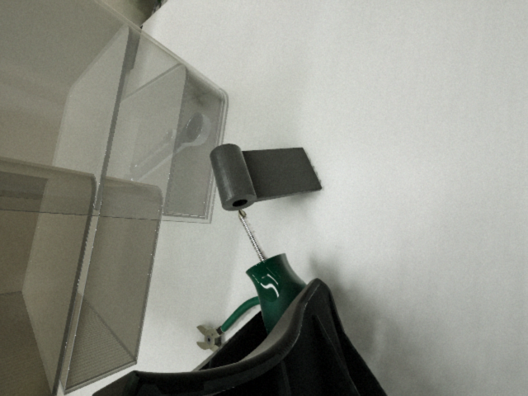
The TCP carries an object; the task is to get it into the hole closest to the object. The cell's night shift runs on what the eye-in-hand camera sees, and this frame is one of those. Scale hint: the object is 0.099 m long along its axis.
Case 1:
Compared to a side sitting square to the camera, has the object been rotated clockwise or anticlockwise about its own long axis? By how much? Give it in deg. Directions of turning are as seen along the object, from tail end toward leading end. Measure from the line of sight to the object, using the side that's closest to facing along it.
Can't tell exactly from this view: probably between 49° clockwise and 5° anticlockwise. I'd look again from closer, or from another side.

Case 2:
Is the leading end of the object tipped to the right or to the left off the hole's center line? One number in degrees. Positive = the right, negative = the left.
-9

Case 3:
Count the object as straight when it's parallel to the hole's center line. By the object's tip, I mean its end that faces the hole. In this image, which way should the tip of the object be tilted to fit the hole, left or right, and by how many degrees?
Right, 9 degrees

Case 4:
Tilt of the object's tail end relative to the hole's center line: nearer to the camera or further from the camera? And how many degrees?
Further, 2°

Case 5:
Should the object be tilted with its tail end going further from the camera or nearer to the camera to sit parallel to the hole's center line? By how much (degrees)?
Nearer, 2°

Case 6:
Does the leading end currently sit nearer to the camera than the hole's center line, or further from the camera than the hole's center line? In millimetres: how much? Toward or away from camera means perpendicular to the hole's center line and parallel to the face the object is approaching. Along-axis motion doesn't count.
Further, 6.2 mm

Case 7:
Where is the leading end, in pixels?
(239,209)

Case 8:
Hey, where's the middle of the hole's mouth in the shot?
(239,203)

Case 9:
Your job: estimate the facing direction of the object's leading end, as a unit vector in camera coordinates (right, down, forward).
[-0.45, -0.82, 0.34]

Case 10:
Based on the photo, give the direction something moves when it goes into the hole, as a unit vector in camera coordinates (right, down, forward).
[-0.30, -0.87, 0.39]

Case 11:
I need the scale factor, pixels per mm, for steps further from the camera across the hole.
0.6

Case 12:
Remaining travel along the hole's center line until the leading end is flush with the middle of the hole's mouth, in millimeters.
2.2 mm

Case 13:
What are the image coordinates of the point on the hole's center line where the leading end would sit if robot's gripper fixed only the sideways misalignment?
(240,205)

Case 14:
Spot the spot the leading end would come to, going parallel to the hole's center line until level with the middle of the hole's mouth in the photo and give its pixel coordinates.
(238,207)
